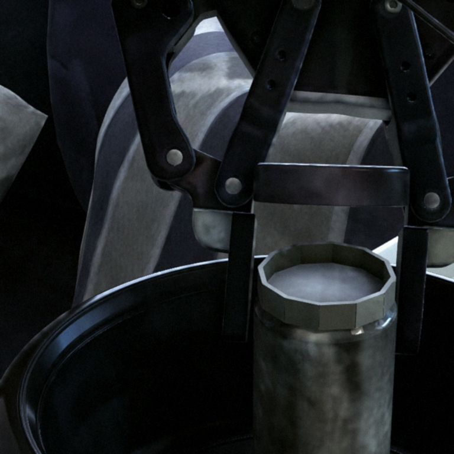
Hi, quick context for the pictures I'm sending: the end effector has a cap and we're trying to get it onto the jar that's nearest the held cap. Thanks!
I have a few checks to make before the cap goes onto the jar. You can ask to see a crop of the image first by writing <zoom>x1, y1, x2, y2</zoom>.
<zoom>190, 90, 450, 350</zoom>
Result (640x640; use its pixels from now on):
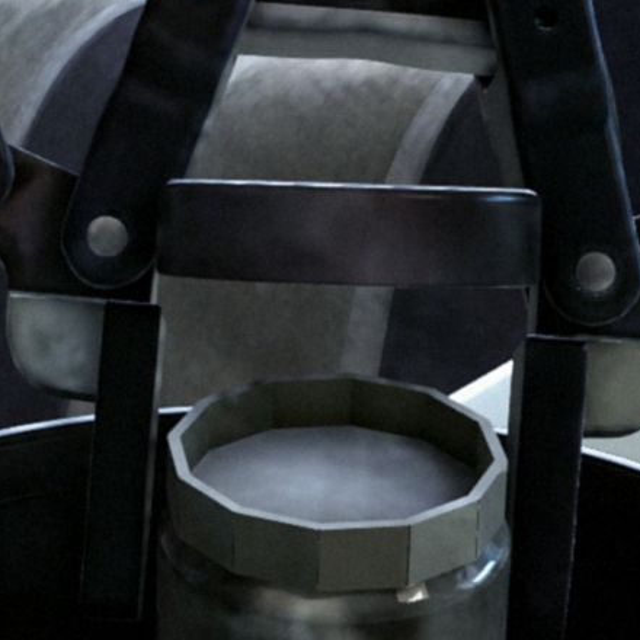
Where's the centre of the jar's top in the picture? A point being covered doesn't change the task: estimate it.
(336, 447)
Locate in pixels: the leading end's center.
(347, 279)
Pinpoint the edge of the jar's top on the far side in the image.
(339, 372)
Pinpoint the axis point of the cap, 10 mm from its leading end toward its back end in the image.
(349, 193)
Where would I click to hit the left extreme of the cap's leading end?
(155, 273)
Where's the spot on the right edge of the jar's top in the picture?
(506, 453)
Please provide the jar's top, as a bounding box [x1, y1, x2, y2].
[168, 372, 505, 529]
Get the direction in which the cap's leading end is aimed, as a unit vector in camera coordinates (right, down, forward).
[-0.03, 1.00, 0.05]
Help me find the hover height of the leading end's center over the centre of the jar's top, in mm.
12.9 mm
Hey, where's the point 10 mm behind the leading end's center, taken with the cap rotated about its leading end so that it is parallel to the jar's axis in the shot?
(349, 201)
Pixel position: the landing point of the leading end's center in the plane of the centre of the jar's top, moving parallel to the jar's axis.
(343, 378)
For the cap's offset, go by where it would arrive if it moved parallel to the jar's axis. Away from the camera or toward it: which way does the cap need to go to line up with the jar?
toward
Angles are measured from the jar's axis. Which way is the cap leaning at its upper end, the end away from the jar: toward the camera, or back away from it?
Back away from it
